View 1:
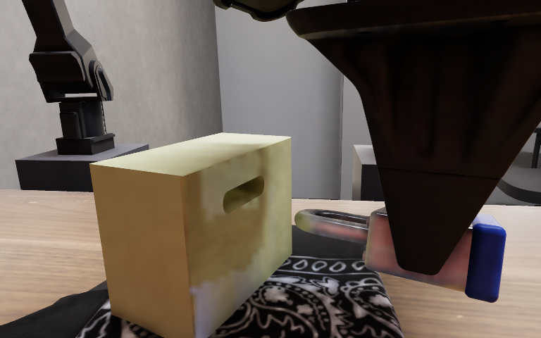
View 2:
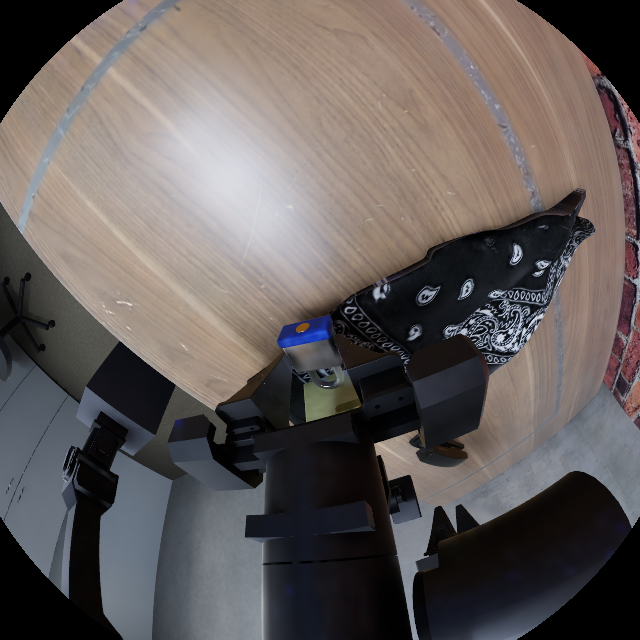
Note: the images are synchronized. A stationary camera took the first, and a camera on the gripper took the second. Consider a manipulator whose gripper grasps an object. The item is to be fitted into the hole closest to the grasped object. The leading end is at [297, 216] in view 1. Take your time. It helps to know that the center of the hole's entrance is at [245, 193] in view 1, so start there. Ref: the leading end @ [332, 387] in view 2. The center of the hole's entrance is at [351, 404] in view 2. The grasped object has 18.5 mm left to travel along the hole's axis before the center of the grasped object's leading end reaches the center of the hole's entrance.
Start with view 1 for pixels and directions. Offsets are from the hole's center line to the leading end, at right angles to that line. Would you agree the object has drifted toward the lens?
No

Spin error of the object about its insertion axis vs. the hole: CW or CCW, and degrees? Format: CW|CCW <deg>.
CW 14

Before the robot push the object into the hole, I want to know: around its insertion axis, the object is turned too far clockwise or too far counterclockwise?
Too far clockwise

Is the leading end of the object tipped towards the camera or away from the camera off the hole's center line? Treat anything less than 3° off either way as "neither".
neither

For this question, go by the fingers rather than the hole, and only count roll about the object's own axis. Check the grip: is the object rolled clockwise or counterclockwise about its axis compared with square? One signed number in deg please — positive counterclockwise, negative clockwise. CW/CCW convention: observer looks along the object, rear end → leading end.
-12

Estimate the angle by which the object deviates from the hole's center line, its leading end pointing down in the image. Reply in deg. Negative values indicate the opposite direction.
-1
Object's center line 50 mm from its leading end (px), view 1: [427, 240]
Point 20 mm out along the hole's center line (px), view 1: [290, 199]
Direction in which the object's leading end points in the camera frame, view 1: [-0.88, -0.11, 0.47]
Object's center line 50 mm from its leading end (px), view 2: [312, 347]
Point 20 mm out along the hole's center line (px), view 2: [344, 391]
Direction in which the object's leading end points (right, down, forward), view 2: [0.35, 0.79, 0.49]
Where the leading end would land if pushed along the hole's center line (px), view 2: [339, 399]
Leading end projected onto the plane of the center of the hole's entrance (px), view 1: [258, 209]

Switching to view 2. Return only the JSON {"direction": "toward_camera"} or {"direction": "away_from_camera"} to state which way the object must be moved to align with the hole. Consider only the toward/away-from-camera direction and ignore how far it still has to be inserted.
{"direction": "toward_camera"}

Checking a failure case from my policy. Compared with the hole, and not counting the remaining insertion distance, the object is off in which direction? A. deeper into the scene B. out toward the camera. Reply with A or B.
A
